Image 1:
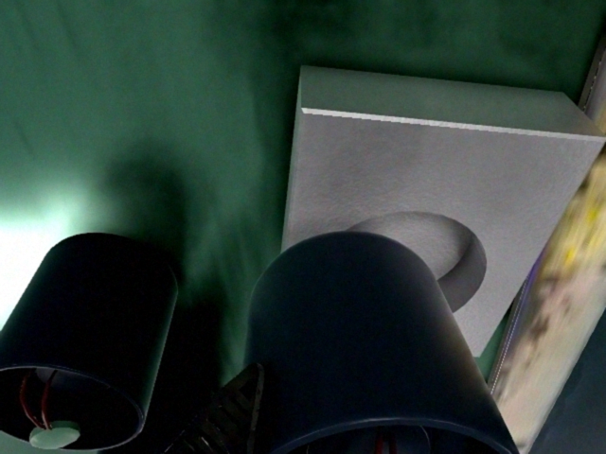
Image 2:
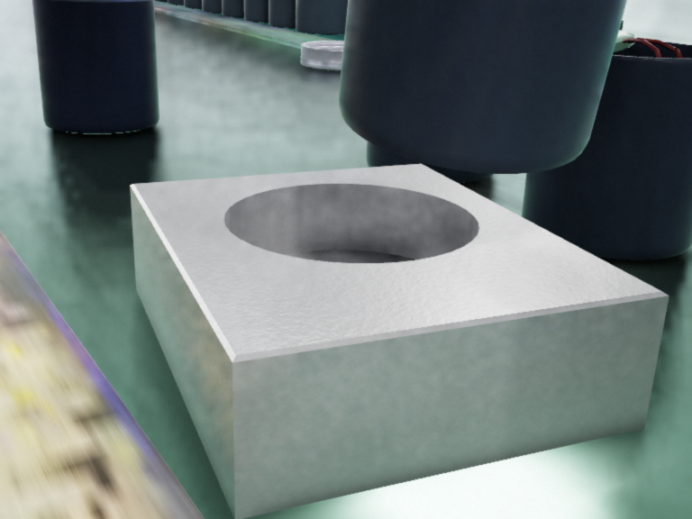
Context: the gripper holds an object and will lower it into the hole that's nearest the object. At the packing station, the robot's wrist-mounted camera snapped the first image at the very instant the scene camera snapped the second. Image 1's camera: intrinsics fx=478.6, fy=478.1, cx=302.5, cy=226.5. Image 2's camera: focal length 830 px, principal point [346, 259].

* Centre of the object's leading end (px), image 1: [343, 309]
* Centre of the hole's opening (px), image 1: [399, 277]
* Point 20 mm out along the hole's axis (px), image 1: [408, 318]
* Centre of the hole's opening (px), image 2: [351, 217]
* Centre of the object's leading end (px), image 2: [461, 123]
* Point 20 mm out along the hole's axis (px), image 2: [354, 142]
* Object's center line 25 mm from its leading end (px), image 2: [479, 24]
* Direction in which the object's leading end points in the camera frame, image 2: [-0.10, 0.85, 0.52]
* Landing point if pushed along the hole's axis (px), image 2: [453, 219]
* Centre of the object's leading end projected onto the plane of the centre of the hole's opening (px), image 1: [338, 256]

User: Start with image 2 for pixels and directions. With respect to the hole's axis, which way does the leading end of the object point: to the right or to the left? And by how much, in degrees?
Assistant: Left, 4.6°

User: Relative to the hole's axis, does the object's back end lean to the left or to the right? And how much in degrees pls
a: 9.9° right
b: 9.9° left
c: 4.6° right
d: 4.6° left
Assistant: c

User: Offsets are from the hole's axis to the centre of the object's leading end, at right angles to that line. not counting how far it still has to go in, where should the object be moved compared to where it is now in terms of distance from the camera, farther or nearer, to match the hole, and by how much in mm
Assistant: nearer, 3.3 mm

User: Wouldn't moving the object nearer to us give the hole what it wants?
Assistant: Yes

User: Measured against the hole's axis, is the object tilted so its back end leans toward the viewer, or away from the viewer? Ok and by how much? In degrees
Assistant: Toward, 10.2°

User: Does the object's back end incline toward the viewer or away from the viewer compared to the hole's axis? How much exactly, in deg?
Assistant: Toward, 10.2°
